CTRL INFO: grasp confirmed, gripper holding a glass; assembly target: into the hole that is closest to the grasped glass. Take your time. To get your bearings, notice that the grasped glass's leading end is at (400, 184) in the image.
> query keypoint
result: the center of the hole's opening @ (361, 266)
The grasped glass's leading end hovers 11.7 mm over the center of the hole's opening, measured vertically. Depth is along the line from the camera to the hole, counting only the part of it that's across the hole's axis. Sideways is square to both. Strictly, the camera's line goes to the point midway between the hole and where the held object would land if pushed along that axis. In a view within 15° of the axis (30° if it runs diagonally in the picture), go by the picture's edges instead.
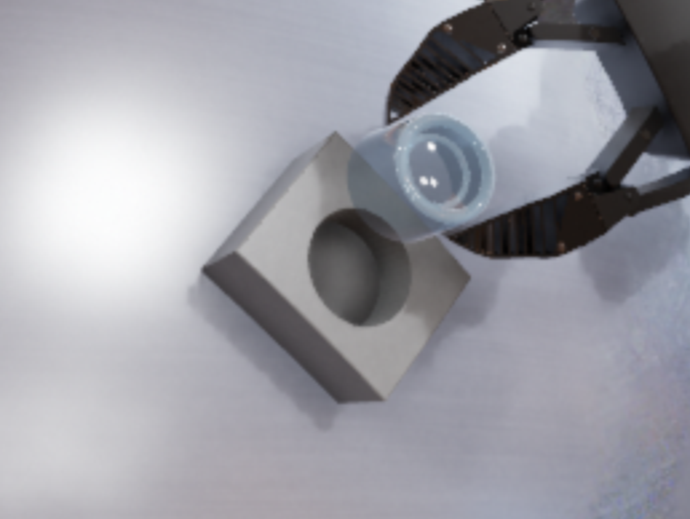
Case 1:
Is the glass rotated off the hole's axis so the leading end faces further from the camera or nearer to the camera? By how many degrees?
Further, 10°

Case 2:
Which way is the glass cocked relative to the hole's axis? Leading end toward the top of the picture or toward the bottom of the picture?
Up

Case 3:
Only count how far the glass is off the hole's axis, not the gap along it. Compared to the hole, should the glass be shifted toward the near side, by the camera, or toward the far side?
Toward the near side, 28.7 mm.

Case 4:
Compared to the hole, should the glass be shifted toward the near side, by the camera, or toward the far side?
Toward the near side, 28.7 mm.

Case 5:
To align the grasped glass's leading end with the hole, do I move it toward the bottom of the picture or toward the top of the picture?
Down

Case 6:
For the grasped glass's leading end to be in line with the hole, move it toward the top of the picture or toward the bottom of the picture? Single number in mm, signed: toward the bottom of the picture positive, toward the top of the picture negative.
25.9

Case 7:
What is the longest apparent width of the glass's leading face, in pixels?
119 px

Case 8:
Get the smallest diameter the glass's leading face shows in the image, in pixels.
99 px

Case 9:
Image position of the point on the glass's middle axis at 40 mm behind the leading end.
(445, 167)

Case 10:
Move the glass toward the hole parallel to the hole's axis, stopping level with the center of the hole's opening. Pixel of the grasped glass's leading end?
(386, 191)

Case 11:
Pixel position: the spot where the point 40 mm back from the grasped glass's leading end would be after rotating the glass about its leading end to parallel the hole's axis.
(456, 159)

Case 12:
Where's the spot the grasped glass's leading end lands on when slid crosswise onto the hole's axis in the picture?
(375, 261)
